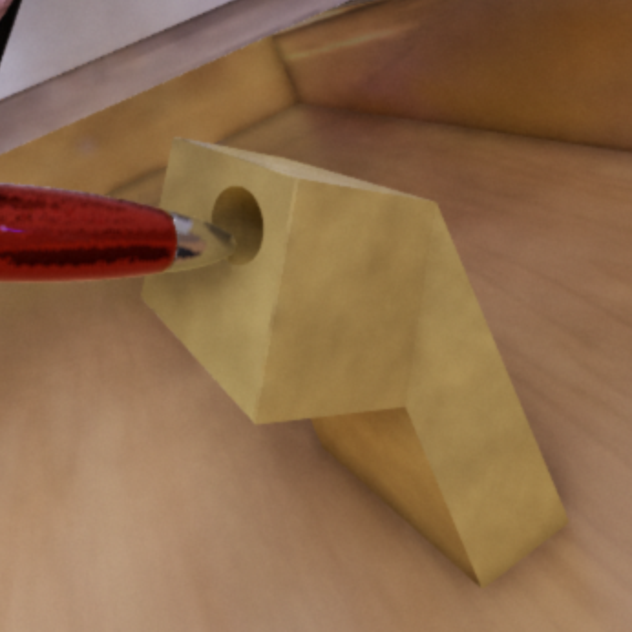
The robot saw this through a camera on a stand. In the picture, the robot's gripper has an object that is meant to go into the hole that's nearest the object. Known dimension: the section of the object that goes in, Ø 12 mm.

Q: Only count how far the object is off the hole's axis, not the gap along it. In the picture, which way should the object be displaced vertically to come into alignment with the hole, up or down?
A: Up
